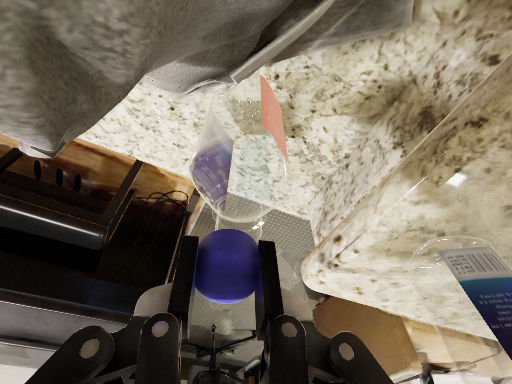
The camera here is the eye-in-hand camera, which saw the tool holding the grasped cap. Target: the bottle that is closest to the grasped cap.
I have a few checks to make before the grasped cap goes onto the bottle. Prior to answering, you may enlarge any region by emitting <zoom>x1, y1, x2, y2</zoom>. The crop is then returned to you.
<zoom>140, 170, 270, 300</zoom>
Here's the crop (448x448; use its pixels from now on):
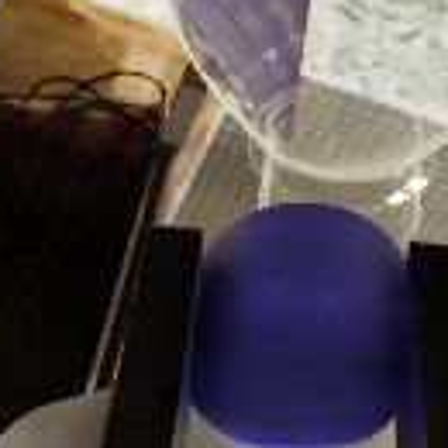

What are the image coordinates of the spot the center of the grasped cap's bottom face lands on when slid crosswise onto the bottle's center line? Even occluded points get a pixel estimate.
(335, 280)

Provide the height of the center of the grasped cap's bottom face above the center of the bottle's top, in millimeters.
12.4 mm

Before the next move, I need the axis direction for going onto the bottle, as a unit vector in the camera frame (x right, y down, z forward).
[0.00, -0.65, 0.76]

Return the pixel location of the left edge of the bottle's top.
(256, 210)

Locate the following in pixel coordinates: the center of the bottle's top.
(339, 215)

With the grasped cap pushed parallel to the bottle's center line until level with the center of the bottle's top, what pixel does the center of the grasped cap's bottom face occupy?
(310, 224)

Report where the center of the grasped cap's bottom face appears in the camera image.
(305, 288)

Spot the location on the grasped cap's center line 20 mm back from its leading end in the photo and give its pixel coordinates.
(298, 391)

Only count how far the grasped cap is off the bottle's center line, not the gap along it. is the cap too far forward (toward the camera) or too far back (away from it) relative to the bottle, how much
too far back, 2.4 mm

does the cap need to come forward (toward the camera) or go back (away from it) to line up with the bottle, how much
forward, 2.4 mm

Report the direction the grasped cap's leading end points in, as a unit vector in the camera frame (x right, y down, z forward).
[-0.05, -0.45, 0.89]

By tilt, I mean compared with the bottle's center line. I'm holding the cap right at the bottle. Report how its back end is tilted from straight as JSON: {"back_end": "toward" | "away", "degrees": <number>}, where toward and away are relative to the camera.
{"back_end": "toward", "degrees": 14}

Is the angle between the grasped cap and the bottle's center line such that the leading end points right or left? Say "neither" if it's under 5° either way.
neither
